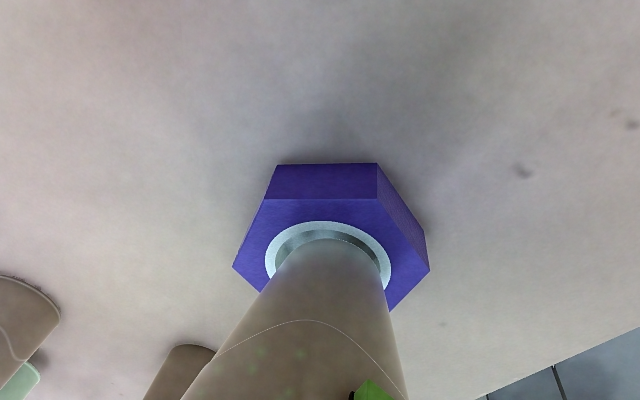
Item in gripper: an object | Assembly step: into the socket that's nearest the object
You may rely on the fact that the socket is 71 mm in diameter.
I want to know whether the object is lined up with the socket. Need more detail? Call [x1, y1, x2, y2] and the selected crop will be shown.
[220, 150, 470, 400]
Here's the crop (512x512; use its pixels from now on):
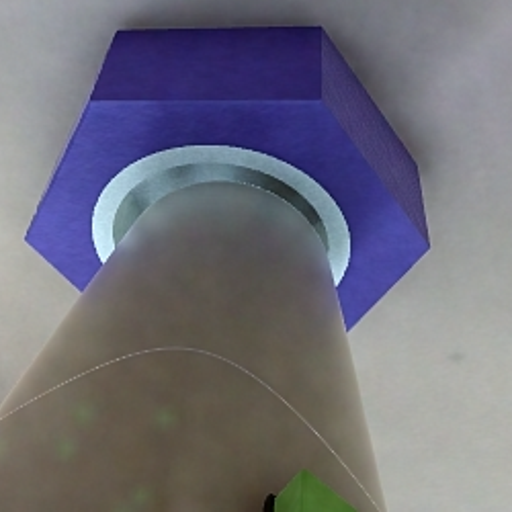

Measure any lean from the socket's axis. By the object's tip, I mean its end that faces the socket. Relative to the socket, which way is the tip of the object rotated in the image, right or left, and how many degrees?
Right, 3 degrees

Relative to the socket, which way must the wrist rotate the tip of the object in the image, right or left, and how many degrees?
Left, 3 degrees

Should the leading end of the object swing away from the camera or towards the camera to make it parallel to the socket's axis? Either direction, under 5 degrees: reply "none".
towards

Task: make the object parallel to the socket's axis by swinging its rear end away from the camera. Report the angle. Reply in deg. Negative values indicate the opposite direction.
+22

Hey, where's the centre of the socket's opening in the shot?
(219, 245)

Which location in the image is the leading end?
(224, 278)

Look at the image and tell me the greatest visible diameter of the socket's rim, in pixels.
217 px

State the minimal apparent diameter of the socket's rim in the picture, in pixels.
150 px

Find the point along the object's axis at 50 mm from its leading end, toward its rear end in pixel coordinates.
(205, 370)

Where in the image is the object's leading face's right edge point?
(330, 295)

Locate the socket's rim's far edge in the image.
(210, 313)

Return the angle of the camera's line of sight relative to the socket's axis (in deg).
47 degrees

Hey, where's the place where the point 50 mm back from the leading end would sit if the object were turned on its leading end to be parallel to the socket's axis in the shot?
(206, 424)
